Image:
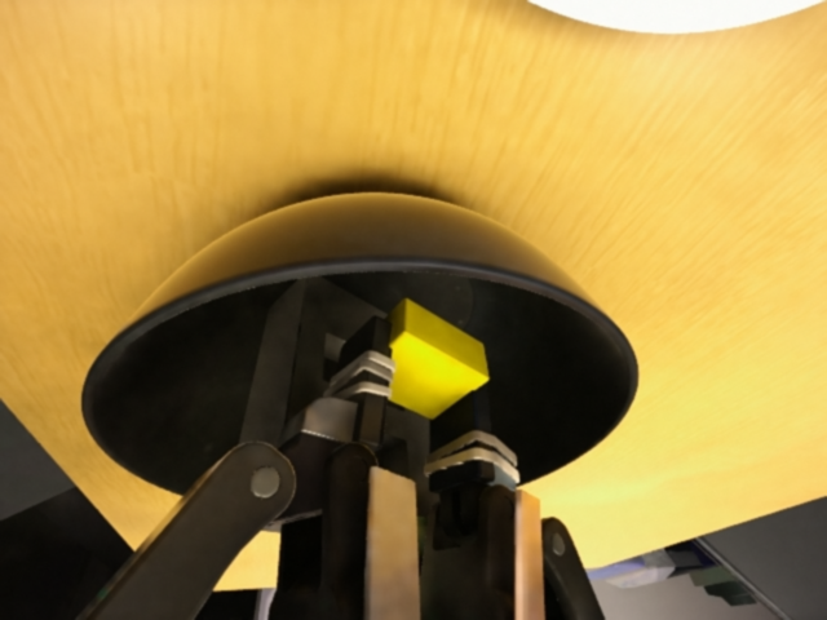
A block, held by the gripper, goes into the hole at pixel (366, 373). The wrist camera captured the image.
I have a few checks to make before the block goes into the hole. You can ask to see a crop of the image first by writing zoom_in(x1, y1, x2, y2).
zoom_in(250, 270, 520, 540)
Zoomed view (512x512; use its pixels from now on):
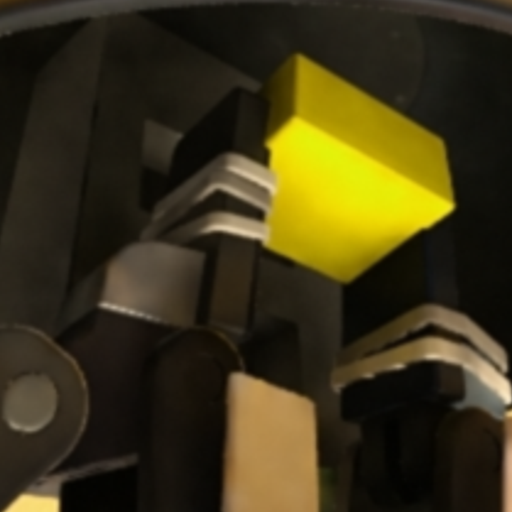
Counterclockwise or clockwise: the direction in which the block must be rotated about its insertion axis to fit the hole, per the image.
counterclockwise
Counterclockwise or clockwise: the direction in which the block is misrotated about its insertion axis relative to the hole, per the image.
clockwise
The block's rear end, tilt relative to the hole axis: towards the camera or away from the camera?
Towards
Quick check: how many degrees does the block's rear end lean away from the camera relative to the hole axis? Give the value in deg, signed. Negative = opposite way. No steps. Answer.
-3.4
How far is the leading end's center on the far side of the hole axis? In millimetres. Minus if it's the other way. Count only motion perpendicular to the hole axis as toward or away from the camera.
-8.2
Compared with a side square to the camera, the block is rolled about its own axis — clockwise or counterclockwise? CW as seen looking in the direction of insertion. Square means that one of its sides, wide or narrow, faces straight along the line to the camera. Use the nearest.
Counterclockwise
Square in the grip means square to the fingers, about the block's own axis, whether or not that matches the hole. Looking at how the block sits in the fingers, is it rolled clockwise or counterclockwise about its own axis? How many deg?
Clockwise, 4.5 degrees
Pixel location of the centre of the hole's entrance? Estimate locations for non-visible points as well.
[221, 195]
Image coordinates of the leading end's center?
[275, 216]
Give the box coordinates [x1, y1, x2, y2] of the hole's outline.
[137, 117, 294, 269]
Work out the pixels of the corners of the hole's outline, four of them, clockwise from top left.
[145, 117], [288, 185], [294, 269], [137, 208]
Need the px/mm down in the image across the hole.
5.1
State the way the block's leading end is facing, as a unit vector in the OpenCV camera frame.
[-0.61, 0.59, 0.53]
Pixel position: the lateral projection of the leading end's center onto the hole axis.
[271, 160]
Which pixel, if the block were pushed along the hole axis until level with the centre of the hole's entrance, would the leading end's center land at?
[222, 250]
